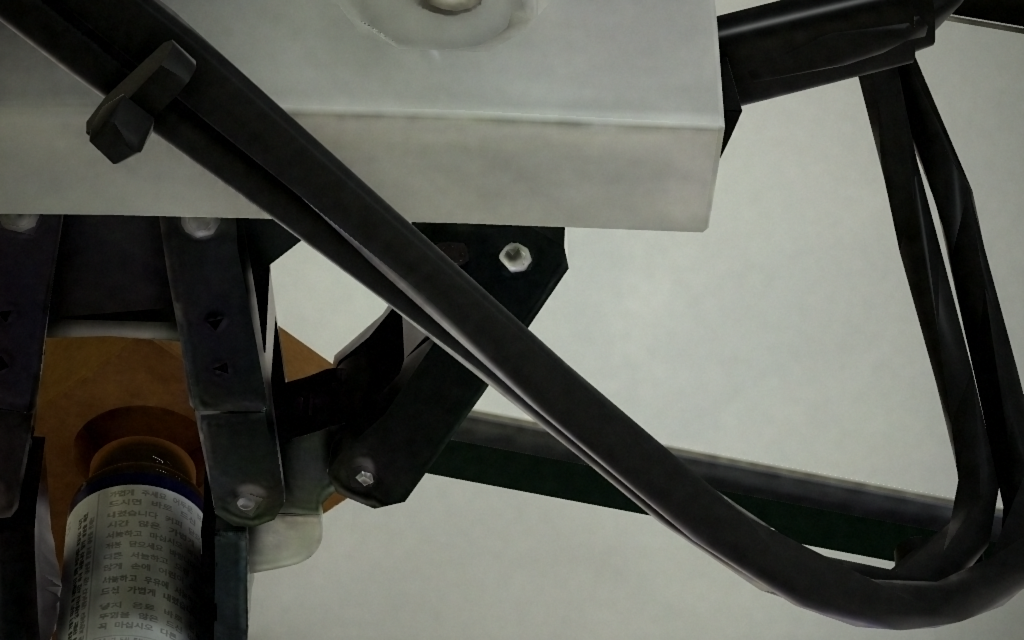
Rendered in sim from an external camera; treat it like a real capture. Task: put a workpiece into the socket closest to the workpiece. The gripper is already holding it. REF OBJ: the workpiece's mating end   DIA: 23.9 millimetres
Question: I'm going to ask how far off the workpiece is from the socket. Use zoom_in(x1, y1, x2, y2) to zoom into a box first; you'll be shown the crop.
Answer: zoom_in(0, 230, 410, 640)
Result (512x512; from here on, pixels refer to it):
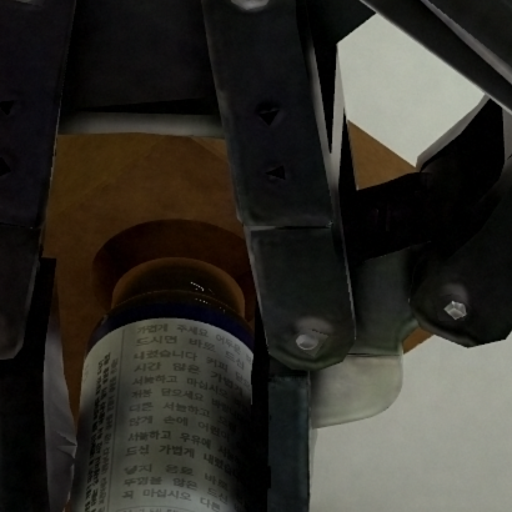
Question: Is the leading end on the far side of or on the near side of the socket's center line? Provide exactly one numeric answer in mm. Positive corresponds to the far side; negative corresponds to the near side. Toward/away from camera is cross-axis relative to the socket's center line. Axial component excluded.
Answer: -0.6
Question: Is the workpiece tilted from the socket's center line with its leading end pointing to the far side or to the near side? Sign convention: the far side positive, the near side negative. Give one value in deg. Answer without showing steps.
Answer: 0
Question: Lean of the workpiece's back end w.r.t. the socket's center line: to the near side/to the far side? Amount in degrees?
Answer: 0°
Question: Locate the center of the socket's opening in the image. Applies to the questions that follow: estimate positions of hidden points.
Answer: (180,280)
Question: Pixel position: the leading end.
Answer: (178,302)
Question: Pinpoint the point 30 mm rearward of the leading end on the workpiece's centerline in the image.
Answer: (165,468)
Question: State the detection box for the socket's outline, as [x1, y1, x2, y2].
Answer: [90, 219, 269, 340]
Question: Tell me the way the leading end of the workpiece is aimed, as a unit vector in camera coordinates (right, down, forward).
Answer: [-0.02, -0.70, 0.71]
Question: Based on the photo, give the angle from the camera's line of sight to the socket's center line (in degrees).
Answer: 47°
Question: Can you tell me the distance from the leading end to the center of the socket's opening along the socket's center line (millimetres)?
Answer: 4.6 mm
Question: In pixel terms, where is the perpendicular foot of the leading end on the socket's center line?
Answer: (178,305)
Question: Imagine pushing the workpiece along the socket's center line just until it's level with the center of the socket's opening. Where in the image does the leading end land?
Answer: (180,277)
